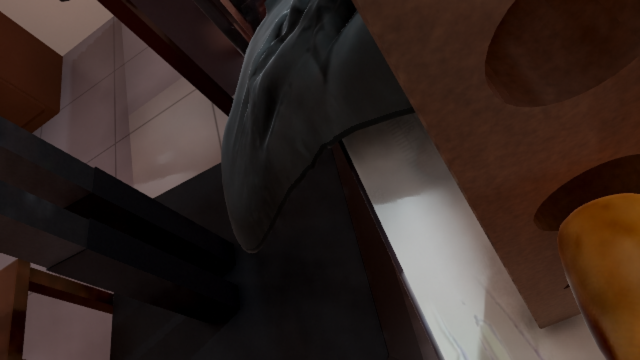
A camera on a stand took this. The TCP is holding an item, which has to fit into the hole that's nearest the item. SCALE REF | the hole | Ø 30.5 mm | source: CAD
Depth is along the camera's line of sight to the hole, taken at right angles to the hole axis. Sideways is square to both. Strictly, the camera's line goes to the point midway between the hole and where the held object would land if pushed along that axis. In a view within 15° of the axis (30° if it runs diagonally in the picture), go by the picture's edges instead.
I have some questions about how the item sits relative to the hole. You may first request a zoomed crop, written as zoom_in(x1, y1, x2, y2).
zoom_in(420, 60, 640, 280)
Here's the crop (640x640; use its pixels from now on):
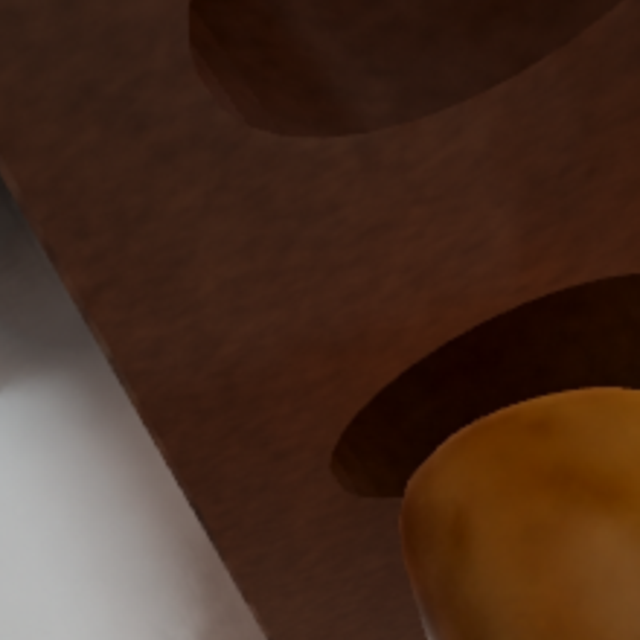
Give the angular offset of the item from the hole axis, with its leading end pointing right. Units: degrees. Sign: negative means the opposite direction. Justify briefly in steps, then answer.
Leading end at [533, 424]
10 mm back along its center line: [583, 538]
If it were straight, that would be at [611, 530]
The difference has a component of 27.3 px left
At about 14.56 px/mm, that's 27.3 / 14.56 = 1.9 mm
Its tail end leans asin(1.9 / 10) = 11° that way, so its leading end points right
Final answer: 11
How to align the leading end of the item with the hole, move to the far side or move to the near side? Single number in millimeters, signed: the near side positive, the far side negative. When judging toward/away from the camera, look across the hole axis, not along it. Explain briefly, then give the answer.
Leading end at [533, 424], hole at [508, 396]
Gap along the axis ≈ 4.0 mm
Pushed straight in, it lands at [505, 385]
Its miss has a component of 11.4 px to the near side
Scale that way ≈ 4.72 px/mm
Offset = 11.4 / 4.72 = 2.4 mm
Final answer: -2.4
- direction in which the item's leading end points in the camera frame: [-0.06, -0.84, 0.53]
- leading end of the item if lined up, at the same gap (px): [536, 435]
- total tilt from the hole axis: 11°
